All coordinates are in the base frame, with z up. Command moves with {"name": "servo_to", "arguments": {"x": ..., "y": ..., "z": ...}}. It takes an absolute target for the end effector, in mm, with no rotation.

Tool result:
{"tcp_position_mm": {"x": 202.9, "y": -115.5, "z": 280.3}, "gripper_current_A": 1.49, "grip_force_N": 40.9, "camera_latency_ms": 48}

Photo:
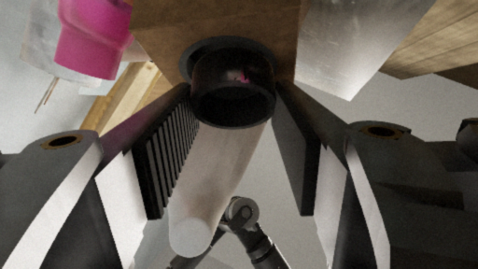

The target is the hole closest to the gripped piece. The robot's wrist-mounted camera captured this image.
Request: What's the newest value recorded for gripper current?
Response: 1.49 A
